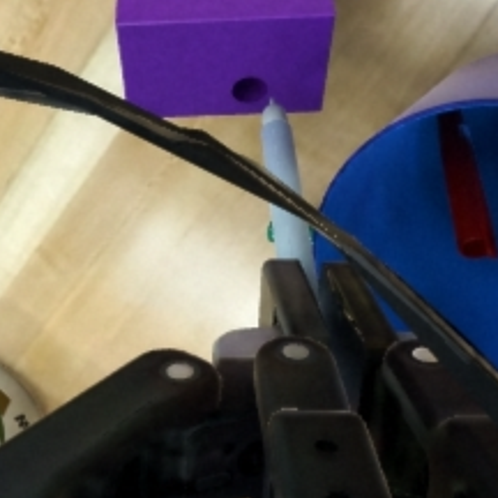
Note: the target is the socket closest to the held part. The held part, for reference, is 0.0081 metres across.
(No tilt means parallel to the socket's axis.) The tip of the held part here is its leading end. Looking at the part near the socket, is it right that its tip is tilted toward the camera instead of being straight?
No

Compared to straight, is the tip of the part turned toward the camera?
No

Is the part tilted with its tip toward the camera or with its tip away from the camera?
It's tilted 7° with its tip away from the camera.

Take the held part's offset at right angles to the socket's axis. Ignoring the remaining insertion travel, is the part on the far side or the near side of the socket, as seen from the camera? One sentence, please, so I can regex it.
It is on the near side.

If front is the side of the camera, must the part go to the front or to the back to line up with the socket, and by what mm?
To the back, 3 mm.

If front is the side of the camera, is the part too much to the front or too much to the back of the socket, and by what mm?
Too much to the front, 3 mm.

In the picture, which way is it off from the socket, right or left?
right

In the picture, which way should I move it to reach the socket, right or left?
left
